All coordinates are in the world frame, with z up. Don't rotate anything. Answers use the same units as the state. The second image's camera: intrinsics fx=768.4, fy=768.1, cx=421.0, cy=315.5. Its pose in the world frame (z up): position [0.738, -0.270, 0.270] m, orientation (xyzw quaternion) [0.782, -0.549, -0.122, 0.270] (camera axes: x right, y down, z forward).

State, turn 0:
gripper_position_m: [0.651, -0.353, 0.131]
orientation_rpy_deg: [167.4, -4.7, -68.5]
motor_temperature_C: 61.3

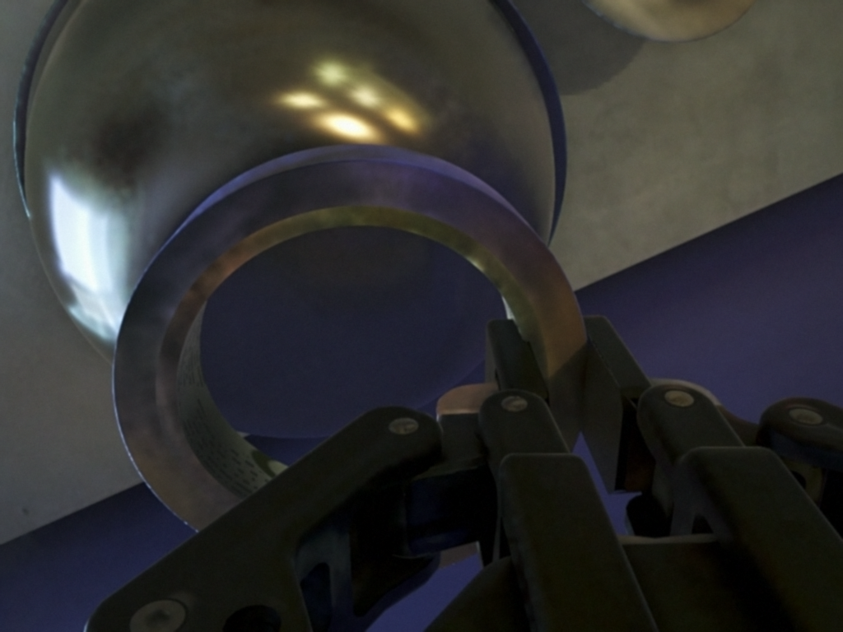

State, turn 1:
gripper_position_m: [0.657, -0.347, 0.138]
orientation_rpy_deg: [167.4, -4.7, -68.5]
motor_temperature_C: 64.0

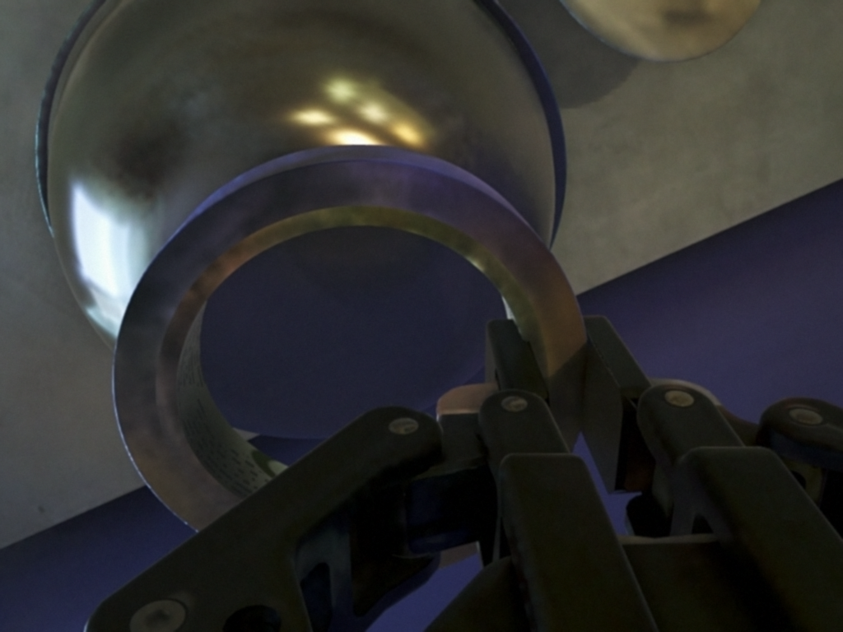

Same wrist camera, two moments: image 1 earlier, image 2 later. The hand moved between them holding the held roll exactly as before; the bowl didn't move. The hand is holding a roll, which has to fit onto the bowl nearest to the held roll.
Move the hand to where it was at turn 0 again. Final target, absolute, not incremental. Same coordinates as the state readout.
[0.651, -0.353, 0.131]
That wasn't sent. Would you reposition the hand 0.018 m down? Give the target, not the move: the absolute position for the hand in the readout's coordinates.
[0.657, -0.347, 0.120]
